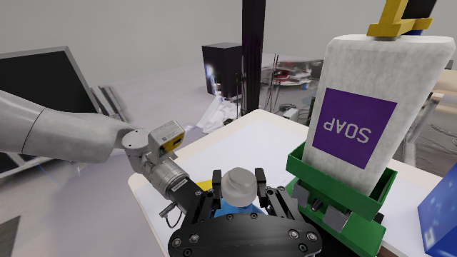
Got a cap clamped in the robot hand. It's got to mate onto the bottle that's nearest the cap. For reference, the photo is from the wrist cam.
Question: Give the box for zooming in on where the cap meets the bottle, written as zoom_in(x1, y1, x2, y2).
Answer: zoom_in(180, 150, 280, 250)
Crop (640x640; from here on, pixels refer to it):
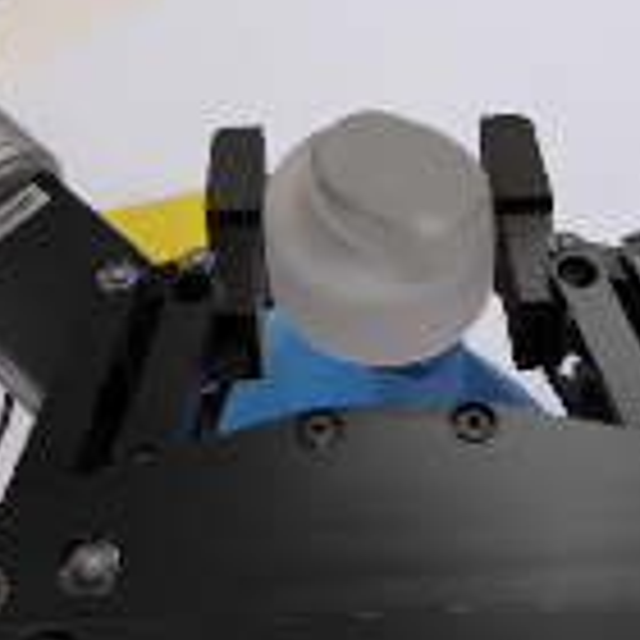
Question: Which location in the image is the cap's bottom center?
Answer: [380, 263]
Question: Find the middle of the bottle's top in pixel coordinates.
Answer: [410, 336]
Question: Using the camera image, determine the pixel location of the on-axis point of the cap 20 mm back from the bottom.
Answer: [376, 170]
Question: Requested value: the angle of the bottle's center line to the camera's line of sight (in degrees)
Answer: 34 degrees
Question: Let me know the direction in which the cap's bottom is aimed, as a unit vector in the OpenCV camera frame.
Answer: [0.06, 0.84, 0.55]
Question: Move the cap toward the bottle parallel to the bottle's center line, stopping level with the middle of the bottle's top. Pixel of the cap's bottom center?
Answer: [385, 381]
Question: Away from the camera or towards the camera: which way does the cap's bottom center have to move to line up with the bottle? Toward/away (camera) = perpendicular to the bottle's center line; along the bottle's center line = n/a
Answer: away
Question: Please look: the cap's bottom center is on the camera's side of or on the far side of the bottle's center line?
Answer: camera's side
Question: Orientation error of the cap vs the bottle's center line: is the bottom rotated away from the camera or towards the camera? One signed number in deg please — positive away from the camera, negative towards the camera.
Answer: 1
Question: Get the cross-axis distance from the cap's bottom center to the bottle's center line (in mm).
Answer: 9.3 mm
